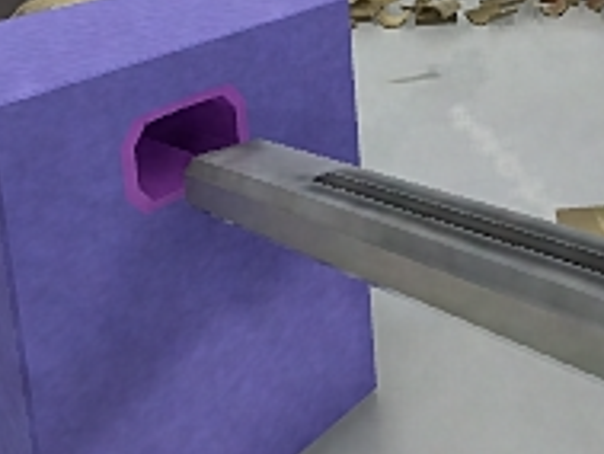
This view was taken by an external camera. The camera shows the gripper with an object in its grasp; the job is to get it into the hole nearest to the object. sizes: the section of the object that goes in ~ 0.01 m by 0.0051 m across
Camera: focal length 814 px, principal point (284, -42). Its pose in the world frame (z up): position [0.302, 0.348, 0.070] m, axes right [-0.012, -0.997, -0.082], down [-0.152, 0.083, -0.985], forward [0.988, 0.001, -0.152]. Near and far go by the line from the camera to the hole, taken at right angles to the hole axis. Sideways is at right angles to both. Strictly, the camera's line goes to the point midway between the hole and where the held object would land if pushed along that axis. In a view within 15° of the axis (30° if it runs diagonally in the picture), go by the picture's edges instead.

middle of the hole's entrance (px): (189, 145)
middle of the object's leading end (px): (228, 173)
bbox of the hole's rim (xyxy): [135, 96, 238, 198]
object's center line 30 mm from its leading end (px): (492, 266)
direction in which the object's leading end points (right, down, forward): [-0.64, -0.01, 0.77]
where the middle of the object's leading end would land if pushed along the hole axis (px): (192, 160)
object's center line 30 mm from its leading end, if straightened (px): (514, 275)
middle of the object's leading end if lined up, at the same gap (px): (226, 157)
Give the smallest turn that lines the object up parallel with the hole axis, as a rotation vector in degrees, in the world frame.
[2, -2, 5]
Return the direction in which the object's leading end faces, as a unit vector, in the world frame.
[0.77, 0.64, -0.06]
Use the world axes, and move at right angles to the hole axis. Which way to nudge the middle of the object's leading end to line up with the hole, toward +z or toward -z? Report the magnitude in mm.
+z, 2 mm
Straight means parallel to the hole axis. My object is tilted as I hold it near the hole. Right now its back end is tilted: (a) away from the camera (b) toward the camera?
b
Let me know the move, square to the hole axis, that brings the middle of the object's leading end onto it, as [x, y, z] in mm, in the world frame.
[-0.1, 0.1, 1.6]
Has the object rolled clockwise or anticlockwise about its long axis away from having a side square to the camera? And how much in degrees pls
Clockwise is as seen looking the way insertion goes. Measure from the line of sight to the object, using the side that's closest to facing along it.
anticlockwise, 29°
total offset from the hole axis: 2 mm
